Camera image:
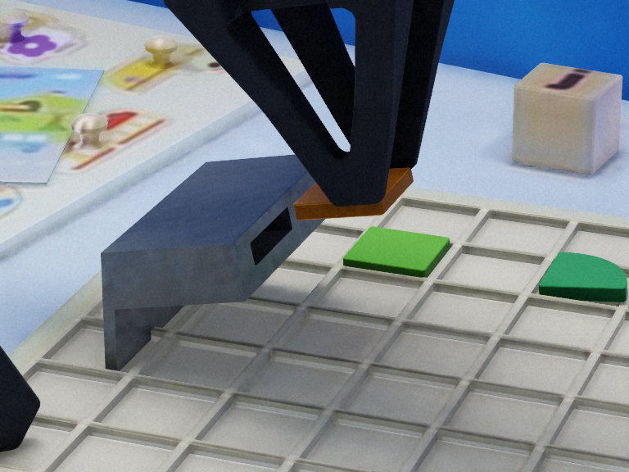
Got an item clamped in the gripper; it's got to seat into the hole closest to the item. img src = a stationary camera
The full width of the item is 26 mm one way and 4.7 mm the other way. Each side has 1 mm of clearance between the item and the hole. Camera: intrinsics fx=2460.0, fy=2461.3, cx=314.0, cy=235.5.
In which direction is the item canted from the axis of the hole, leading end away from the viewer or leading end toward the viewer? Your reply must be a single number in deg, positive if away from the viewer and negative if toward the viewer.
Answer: 0
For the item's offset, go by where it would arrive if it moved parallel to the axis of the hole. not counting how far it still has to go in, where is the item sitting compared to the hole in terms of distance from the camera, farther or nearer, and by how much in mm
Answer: farther, 10 mm
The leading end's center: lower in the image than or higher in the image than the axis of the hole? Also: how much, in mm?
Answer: higher, 10 mm
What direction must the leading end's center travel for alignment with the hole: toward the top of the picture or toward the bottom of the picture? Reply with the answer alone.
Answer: down
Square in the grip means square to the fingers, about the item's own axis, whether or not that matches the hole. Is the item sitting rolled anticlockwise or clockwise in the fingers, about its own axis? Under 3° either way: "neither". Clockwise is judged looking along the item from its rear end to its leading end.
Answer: neither
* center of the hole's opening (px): [271, 235]
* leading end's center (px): [310, 195]
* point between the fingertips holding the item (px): [375, 186]
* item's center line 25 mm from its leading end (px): [394, 190]
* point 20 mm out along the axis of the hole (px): [338, 231]
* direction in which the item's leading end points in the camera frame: [-0.91, 0.05, 0.41]
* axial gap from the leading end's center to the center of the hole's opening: 8 mm
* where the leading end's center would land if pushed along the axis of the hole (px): [283, 197]
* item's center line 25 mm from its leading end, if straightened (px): [394, 189]
